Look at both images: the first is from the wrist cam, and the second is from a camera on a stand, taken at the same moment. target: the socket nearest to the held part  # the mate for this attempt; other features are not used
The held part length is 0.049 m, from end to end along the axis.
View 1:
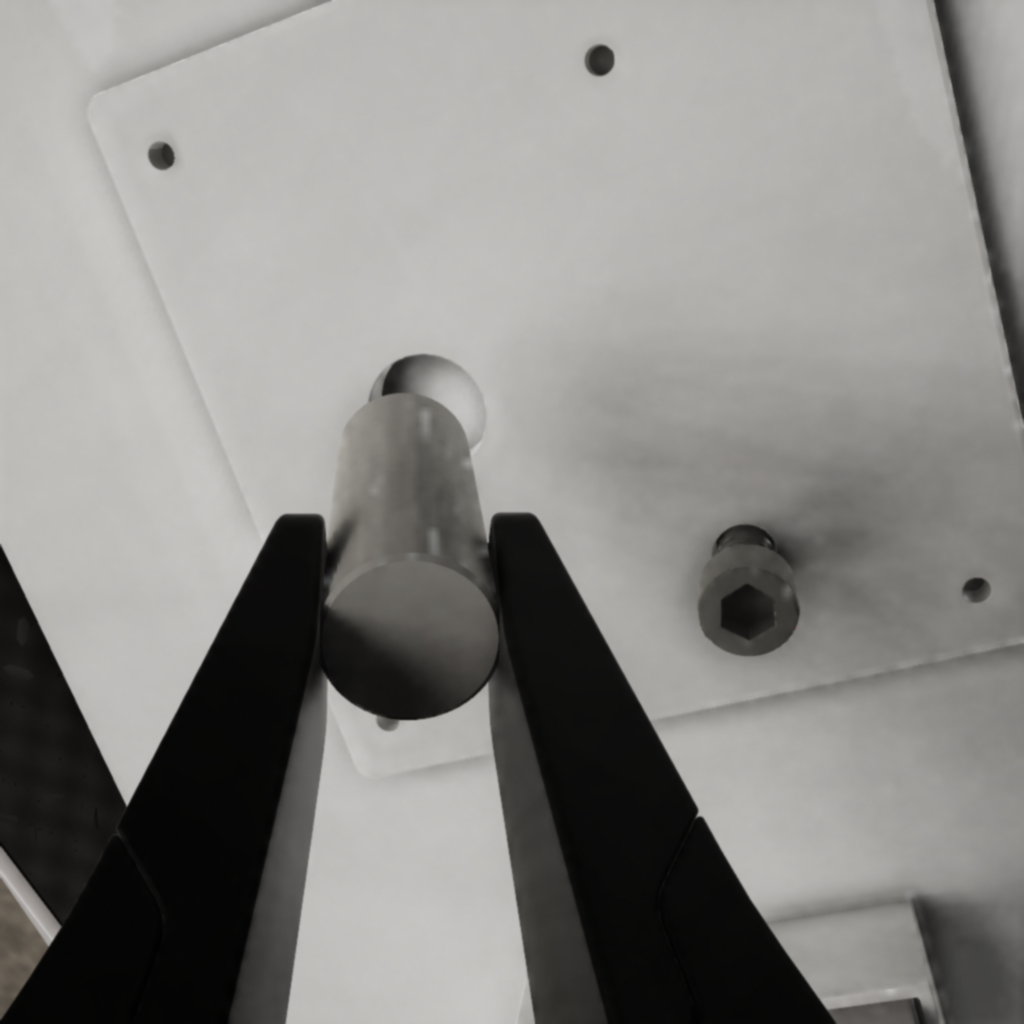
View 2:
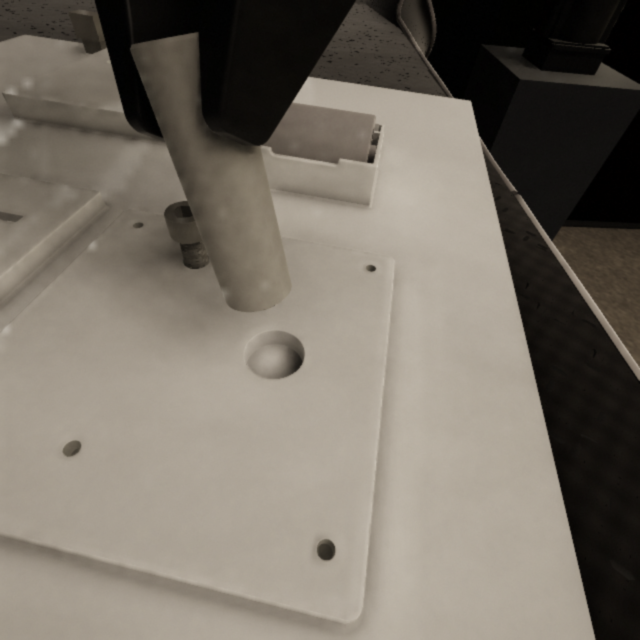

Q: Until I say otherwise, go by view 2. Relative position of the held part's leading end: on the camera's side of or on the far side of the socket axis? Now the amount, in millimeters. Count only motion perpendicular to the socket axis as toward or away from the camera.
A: 0.5 mm to the far side
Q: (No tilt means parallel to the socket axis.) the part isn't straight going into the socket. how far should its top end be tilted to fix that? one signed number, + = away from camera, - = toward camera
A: -11°
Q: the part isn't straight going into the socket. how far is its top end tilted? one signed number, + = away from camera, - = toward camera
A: +11°
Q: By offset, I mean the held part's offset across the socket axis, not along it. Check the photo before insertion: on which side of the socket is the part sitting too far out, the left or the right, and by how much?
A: The left, 3.2 mm
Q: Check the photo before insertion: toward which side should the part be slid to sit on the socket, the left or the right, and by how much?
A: The right, 3.2 mm
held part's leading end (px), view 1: (403, 454)
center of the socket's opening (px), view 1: (427, 414)
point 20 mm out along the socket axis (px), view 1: (390, 455)
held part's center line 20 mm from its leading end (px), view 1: (406, 514)
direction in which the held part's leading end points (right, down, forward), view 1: [-0.09, -0.37, 0.92]
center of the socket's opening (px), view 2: (274, 353)
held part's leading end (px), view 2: (259, 292)
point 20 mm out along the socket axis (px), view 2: (272, 305)
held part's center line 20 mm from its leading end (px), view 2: (235, 213)
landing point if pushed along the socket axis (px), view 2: (263, 352)
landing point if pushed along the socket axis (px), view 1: (446, 404)
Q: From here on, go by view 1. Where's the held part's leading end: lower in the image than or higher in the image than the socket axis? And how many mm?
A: 1.5 mm higher
